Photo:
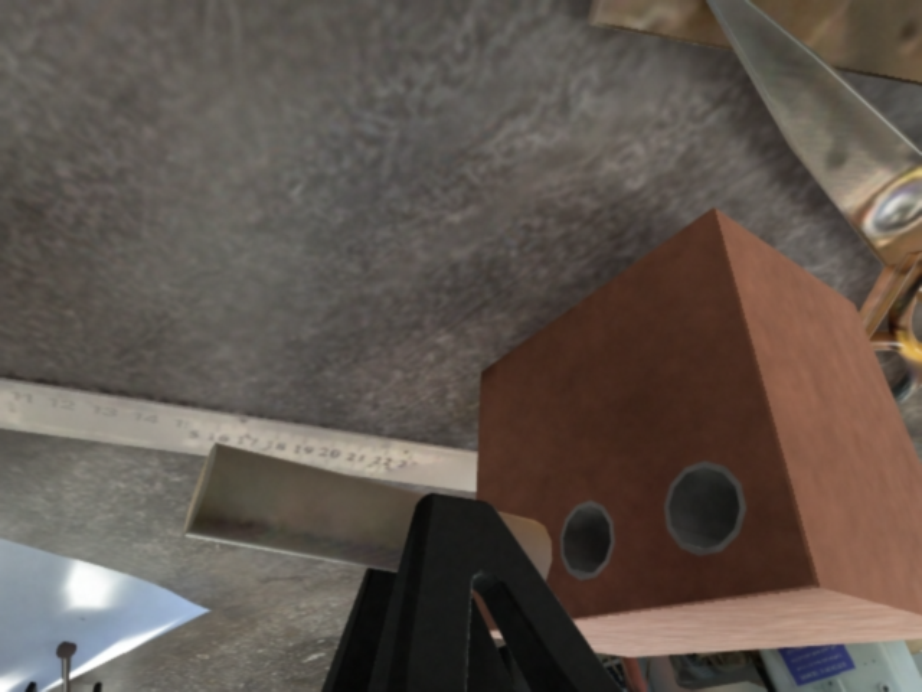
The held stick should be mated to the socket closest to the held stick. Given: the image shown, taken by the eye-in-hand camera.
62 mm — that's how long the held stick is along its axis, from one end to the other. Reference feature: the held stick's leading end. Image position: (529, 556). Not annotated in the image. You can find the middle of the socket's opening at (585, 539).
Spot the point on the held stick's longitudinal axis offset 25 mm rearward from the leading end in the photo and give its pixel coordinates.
(417, 533)
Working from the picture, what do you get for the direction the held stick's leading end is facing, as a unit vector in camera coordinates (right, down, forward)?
[0.85, 0.32, 0.43]
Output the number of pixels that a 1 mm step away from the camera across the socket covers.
3.2
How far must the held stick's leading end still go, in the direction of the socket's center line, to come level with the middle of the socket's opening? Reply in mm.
17.9 mm
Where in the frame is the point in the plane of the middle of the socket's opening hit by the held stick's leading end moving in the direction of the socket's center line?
(596, 571)
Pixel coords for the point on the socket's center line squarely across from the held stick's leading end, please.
(521, 523)
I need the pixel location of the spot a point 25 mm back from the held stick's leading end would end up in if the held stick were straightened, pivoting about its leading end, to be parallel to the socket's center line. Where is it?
(418, 531)
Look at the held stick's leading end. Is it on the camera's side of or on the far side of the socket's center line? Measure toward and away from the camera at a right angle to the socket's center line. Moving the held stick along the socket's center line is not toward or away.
Camera's side
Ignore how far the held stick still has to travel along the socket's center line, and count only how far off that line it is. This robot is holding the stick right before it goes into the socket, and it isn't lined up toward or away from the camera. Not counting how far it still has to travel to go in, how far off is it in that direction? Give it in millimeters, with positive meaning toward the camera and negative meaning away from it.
+4.6 mm
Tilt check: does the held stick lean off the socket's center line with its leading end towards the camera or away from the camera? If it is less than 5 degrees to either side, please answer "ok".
ok
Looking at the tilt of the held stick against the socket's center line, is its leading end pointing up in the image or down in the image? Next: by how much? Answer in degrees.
0.9 degrees up
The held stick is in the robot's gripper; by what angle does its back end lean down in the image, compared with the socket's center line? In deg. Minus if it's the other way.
0.9
